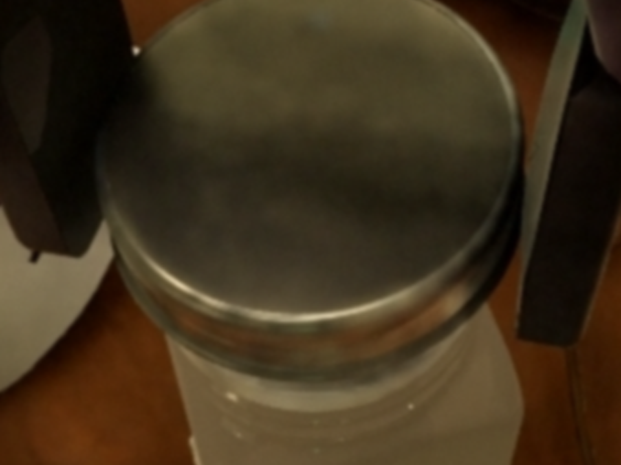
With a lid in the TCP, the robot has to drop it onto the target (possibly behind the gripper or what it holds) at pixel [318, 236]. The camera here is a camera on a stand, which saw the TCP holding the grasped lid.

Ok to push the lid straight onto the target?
Not yet. Tilt the lid's top 2° away from the camera, pivoting on its lower end. Then guide it straight on.
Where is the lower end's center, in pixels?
(318, 189)
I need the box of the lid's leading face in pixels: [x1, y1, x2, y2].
[111, 28, 525, 385]
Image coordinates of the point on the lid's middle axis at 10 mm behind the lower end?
(309, 137)
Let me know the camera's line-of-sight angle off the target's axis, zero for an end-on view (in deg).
32
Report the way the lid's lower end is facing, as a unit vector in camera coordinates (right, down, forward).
[0.02, 0.50, 0.86]
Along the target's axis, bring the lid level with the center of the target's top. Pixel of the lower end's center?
(323, 239)
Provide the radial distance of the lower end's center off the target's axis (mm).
1
